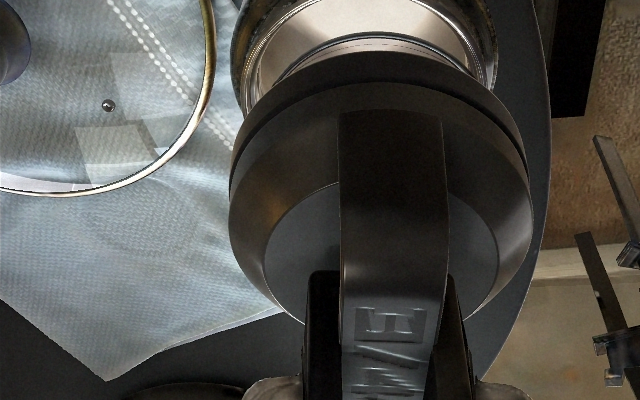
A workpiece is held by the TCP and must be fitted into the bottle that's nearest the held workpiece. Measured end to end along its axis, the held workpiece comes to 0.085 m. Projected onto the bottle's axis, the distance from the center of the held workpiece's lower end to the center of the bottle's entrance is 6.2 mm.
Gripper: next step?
Move the workpiece 3.1 mm to the left and 6.0 mm toward the viewer. Then slide it straight in.

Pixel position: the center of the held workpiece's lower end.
[373, 133]

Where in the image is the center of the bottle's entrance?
[362, 105]

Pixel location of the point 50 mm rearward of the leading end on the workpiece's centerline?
[378, 253]

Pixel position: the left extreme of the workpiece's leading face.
[261, 136]

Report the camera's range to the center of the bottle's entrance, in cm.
20.3 cm

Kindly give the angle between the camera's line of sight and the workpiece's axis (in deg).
35.6°

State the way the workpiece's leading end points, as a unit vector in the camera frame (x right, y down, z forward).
[0.04, -0.66, 0.75]

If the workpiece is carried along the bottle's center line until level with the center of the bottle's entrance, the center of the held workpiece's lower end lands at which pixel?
[373, 121]

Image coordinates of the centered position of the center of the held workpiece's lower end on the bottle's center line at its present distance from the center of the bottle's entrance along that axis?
[362, 116]

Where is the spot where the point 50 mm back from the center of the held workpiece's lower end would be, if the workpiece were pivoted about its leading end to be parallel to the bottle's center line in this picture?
[376, 250]
